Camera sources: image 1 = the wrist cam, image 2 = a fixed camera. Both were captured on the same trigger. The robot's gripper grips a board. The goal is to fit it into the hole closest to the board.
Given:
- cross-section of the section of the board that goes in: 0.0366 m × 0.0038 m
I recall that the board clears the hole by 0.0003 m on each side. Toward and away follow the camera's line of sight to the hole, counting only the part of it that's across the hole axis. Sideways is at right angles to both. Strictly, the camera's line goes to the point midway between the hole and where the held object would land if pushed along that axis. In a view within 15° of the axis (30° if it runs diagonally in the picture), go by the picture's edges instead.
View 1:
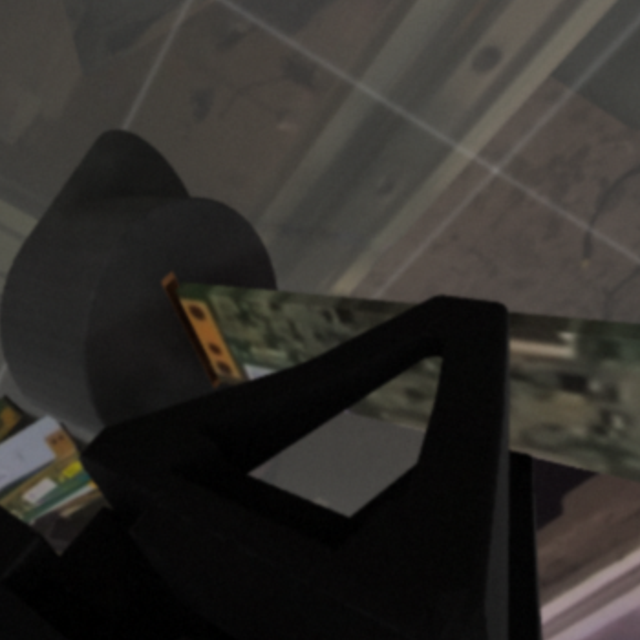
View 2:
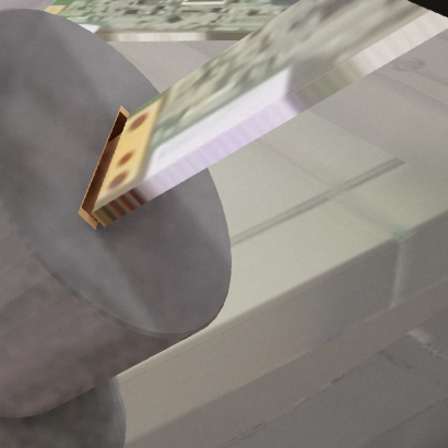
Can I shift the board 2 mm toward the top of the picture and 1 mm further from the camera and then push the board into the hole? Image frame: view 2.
No. Swing the board's back end 3° toward the top of the picture, pivoting on its leading end. Then make that move, and slide it straight in.
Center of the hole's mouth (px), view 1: (194,332)
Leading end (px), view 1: (201,334)
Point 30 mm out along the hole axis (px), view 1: (273,350)
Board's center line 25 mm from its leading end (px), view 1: (269,346)
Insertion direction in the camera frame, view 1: [-0.66, -0.13, 0.74]
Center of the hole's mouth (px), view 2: (109,163)
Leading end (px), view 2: (116,167)
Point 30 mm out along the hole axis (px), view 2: (219,84)
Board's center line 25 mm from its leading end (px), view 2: (212,108)
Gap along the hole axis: 1 mm
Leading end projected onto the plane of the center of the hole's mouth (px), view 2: (112,170)
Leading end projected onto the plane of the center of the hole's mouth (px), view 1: (198,333)

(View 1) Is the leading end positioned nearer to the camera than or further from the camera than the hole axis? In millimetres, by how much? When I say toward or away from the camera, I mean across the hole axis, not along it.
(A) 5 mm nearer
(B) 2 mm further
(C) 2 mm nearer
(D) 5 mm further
B

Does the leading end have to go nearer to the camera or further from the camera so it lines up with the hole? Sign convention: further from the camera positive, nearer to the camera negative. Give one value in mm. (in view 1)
-2
